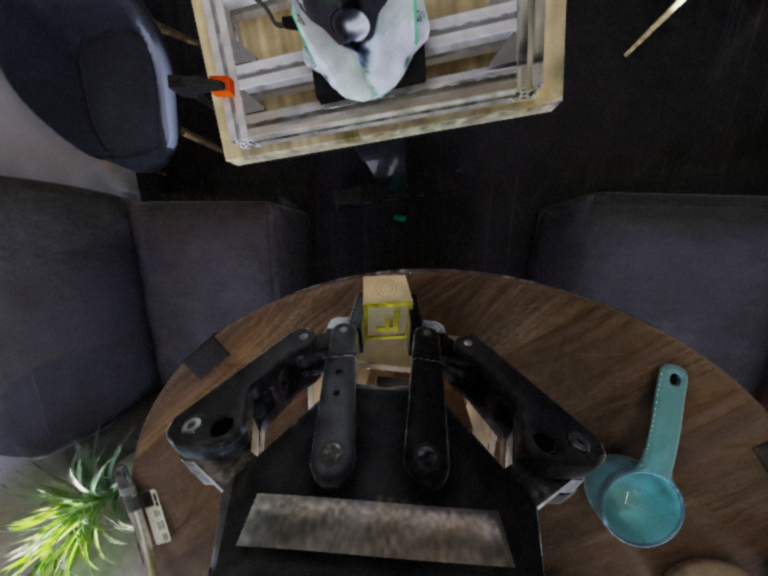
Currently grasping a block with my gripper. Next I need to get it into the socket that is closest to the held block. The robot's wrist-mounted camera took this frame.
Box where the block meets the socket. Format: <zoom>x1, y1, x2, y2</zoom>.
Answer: <zoom>270, 220, 490, 440</zoom>
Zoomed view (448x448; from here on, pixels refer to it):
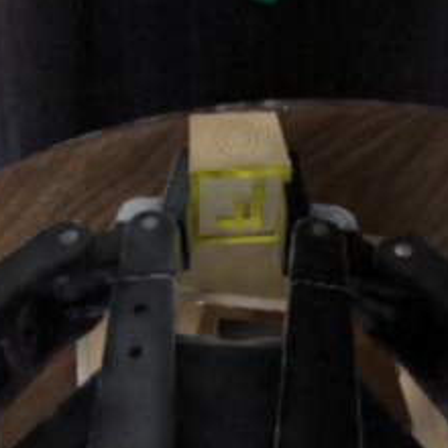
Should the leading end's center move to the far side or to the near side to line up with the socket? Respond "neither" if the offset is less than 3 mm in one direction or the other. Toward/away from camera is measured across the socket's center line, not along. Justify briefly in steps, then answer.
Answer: Leading end at (233, 209), socket at (254, 348)
Gap along the axis ≈ 55.8 mm
Pushed straight in, it lands at (228, 355)
Its miss has a component of 8.7 px to the near side
Scale that way ≈ 1.75 px/mm
Offset = 8.7 / 1.75 = 5.0 mm
=> far side
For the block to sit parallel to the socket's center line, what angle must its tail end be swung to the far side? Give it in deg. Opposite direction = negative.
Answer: 23
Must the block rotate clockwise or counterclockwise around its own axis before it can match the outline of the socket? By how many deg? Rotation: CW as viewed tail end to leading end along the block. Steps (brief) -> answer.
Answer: Across its leading end, its midline runs from (190, 211) to (276, 206)
Matched to the socket, that would run from (191, 204) to (276, 213)
So it's rolled about 12° counterclockwise
=> 12 deg clockwise
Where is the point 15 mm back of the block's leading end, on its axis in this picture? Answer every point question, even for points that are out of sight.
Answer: (234, 174)
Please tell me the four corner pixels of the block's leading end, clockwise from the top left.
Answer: (190, 181), (269, 177), (283, 240), (190, 246)
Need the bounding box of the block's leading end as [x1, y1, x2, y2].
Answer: [190, 177, 283, 246]
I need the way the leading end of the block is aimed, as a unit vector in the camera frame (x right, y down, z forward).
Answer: [0.00, 0.82, 0.57]
